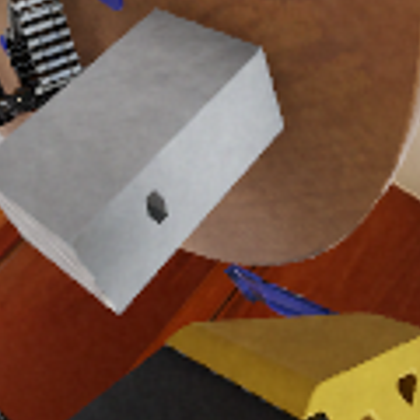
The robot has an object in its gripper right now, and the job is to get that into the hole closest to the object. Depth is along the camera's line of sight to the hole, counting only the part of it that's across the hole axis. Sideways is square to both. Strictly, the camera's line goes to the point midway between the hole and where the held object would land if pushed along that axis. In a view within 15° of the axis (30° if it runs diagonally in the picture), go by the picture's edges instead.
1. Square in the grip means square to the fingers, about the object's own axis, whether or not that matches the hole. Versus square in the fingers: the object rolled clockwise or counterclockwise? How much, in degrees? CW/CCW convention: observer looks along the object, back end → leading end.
Unclear from this view: probably between 8 degrees clockwise and 27 degrees counterclockwise. A closer look or another angle would help.
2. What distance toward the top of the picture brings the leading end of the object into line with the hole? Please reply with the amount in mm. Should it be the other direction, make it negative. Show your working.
Leading end at (240, 282), hole at (156, 207)
Gap along the axis ≈ 33.9 mm
Pushed straight in, it lands at (148, 221)
Its miss has a component of 16.2 px toward the bottom of the picture
Scale that way ≈ 3.71 px/mm
Offset = 16.2 / 3.71 = 4.4 mm
=> 4.4
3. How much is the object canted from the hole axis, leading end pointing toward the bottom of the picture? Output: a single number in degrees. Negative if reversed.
5
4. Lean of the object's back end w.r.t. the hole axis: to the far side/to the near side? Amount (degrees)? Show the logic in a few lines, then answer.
If it were straight, the object would be seen about 62° from end-on
It's seen about 35° from end-on
Its back end leans 62 - 35 = 27° to the near side, so its leading end points to the far side
=> 27 degrees to the near side
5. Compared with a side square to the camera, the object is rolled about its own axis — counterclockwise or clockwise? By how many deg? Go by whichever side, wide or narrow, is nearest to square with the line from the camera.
Unclear from this view: somewhere between 48 degrees clockwise and 14 degrees clockwise. A closer look or another angle would help.
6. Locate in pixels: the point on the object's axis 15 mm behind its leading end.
(274, 298)
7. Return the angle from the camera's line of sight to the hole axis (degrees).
53
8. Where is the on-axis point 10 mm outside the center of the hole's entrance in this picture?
(181, 223)
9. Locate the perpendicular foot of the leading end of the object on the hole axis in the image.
(248, 265)
